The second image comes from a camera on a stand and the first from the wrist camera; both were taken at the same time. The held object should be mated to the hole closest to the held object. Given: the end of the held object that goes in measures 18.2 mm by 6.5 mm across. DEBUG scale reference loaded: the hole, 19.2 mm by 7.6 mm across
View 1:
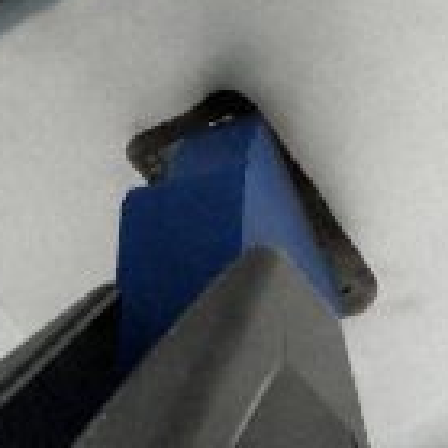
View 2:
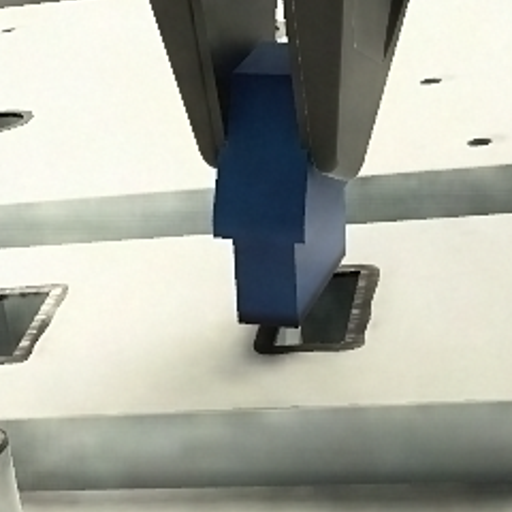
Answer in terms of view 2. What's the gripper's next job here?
Swing the held object's tail end 3.0 degrees left and 3.4 degrees away from the camera, pivoting on its leading end. Roll it 10.4 degrees counterclockwise, as seen from its tail end. Shift the held object 2.4 mm right and 1.0 mm away from the camera. Then guide it straight in.
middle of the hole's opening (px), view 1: (255, 222)
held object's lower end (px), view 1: (266, 219)
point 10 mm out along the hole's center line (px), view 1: (242, 294)
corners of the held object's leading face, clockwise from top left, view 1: (184, 132), (262, 110), (344, 301), (270, 318)
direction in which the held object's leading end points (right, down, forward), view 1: [0.17, -0.53, 0.83]
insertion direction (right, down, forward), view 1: [0.10, -0.54, 0.84]
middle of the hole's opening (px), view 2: (318, 306)
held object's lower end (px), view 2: (293, 287)
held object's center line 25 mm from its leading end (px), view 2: (283, 61)
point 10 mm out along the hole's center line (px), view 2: (309, 220)
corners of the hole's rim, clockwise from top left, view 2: (293, 274), (361, 270), (345, 342), (271, 346)
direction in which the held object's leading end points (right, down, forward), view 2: [0.13, 0.85, 0.52]
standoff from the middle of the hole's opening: 3.0 mm
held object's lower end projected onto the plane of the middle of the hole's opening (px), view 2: (296, 313)
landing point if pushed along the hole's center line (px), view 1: (270, 199)

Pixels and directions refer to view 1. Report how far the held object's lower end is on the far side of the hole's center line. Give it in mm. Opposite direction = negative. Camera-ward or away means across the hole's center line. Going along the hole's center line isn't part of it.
-2.5

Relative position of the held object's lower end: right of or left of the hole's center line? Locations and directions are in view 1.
right
